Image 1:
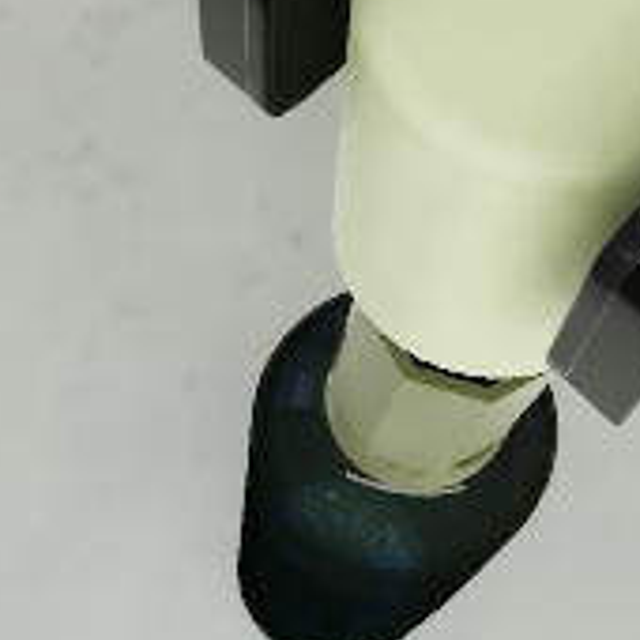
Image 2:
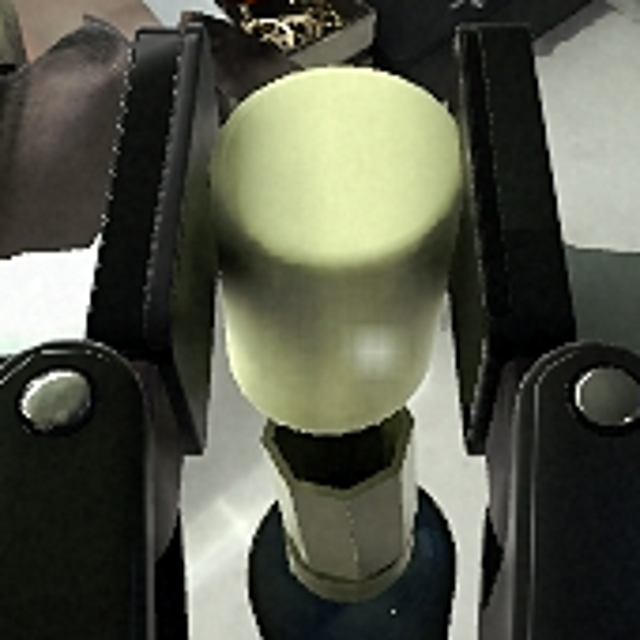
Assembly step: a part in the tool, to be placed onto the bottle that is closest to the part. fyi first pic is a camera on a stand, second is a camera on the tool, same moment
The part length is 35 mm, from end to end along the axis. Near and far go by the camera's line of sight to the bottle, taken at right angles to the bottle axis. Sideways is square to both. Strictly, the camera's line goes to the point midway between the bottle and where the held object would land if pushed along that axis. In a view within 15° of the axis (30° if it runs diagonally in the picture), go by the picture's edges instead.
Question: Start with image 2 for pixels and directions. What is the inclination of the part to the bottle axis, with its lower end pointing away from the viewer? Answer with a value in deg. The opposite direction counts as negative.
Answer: 2
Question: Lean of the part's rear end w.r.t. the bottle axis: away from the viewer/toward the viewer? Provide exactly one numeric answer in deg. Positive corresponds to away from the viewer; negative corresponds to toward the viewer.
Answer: -2
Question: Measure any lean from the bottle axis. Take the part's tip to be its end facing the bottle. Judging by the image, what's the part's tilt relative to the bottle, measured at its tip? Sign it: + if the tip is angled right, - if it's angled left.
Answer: -4°
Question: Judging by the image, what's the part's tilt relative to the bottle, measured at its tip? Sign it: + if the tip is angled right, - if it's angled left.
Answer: -4°
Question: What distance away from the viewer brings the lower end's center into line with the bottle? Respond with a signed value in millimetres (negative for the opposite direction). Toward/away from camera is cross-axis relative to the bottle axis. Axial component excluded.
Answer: -2.5
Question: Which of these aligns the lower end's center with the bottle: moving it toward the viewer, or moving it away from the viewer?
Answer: Toward
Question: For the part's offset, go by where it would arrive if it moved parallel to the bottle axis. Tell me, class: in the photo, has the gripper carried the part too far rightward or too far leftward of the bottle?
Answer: It has carried it too far rightward.
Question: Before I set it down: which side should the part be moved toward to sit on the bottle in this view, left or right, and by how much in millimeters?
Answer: Left, 0.7 millimeters
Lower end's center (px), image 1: (488, 238)
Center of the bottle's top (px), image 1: (473, 290)
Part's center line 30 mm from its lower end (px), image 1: (561, 42)
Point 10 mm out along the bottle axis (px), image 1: (494, 253)
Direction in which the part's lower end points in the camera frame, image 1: [0.05, 0.33, 0.94]
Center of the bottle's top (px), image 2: (338, 430)
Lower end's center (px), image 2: (331, 344)
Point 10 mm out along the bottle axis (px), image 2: (333, 394)
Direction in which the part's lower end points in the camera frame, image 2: [-0.02, 0.52, 0.85]
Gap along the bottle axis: 17.8 mm
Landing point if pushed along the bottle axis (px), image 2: (341, 412)
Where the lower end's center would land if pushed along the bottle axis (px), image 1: (451, 306)
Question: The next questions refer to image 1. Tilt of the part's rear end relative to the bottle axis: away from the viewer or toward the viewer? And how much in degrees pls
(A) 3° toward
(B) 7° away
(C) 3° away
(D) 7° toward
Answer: C
